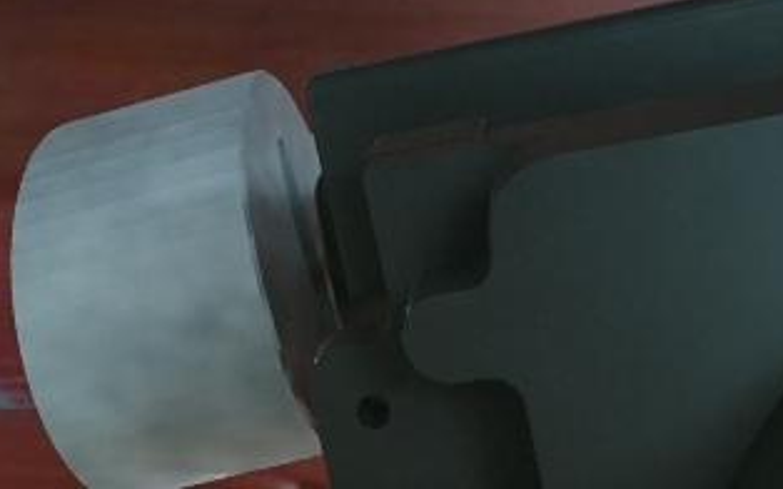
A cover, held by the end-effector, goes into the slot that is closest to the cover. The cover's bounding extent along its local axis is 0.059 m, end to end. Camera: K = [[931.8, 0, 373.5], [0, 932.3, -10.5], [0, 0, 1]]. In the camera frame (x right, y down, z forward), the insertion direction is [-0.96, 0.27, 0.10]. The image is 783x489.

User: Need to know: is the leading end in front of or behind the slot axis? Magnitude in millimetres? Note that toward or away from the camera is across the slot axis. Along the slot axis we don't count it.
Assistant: In front, 0.7 mm

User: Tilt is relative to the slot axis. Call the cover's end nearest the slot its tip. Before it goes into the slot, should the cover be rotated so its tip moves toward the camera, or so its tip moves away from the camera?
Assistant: It should be rotated so its tip moves away from the camera.

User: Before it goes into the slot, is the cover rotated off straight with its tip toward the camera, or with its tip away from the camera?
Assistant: It's rotated with its tip toward the camera.

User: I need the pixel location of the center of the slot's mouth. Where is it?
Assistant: [308, 247]

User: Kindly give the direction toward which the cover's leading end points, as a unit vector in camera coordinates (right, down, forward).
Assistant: [-0.98, 0.22, -0.04]

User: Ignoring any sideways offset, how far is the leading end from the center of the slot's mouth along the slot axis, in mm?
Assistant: 2.8 mm

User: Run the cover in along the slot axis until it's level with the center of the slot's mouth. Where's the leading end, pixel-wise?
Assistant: [315, 283]

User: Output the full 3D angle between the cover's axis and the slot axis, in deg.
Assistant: 9°
